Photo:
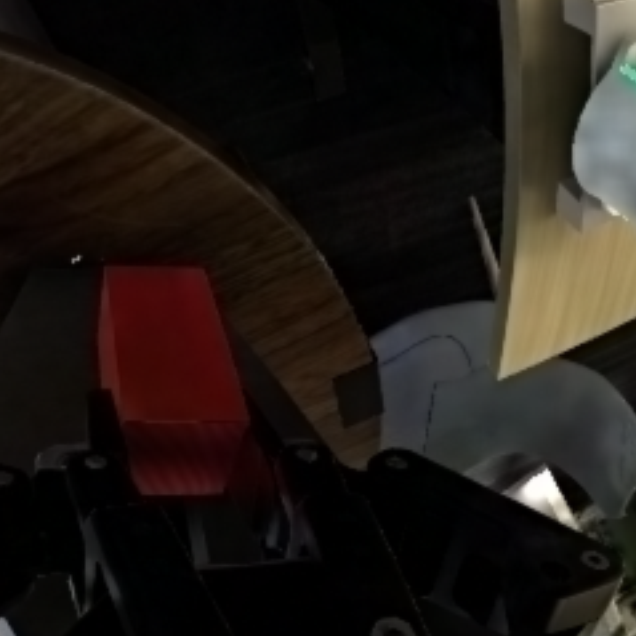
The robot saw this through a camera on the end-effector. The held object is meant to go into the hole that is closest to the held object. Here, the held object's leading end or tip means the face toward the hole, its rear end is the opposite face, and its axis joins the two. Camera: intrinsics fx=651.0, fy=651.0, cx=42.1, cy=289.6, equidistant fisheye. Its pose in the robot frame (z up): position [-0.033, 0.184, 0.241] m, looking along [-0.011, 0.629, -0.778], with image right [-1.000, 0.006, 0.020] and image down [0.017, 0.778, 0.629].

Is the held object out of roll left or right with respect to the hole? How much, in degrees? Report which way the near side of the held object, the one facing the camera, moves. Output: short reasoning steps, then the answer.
Across its leading end, its midline runs from (103, 409) to (204, 409)
Matched to the hole, that would run from (103, 410) to (204, 408)
So it's rolled about 1° left
Answer: Left, 1°
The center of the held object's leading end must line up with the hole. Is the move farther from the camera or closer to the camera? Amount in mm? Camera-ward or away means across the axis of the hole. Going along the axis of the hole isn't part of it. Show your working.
Leading end at (154, 409), hole at (142, 478)
Gap along the axis ≈ 26.6 mm
Pushed straight in, it lands at (144, 464)
Its miss has a component of 14.1 px farther from the camera
Scale that way ≈ 2.59 px/mm
Offset = 14.1 / 2.59 = 5.4 mm
Answer: Closer, 5.4 mm
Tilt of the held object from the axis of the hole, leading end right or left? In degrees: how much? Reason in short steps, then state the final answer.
Leading end at (154, 409)
20 mm back along its center line: (164, 358)
If it were straight, that would be at (163, 360)
The difference has a component of 1.6 px right
At about 3.79 px/mm, that's 1.6 / 3.79 = 0.4 mm
Its rear end leans asin(0.4 / 20) = 1° that way, so its leading end points left
Answer: Left, 1°
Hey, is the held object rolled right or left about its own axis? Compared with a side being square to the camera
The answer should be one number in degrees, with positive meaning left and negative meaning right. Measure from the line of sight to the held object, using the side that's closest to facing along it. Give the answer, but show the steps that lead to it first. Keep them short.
Across its leading end, its midline runs from (103, 409) to (204, 409)
Square to the camera, that would run from (104, 399) to (205, 419)
So it's rolled about 15° right
Answer: -15
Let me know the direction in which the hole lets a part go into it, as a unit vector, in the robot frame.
[0.00, 1.00, 0.00]
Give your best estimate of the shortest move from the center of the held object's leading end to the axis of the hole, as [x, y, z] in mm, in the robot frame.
[1.1, 0.0, 5.4]
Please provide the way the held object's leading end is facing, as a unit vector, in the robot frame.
[0.03, 1.00, 0.03]
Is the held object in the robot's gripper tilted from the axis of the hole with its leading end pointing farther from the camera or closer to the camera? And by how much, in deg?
Closer, 2°
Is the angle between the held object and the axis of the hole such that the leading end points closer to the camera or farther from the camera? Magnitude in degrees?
Closer, 2°
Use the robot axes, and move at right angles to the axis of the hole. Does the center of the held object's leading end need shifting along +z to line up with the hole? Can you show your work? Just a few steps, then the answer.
Move right ≈ 0.4 mm, along [-0.96, 0.00, 0.27]
Move farther from the camera ≈ -5.5 mm, along [-0.27, 0.00, -0.96]
z: 0.4 × 0.27 + -5.5 × -0.96 = 5.4 mm
Answer: Yes
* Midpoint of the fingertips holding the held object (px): (164, 425)
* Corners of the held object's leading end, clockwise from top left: (97, 339), (188, 340), (223, 494), (109, 497)
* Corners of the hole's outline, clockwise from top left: (85, 404), (177, 401), (209, 563), (98, 570)
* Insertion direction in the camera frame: [0.01, 0.78, 0.63]
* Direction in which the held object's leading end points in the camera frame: [-0.02, 0.79, 0.61]
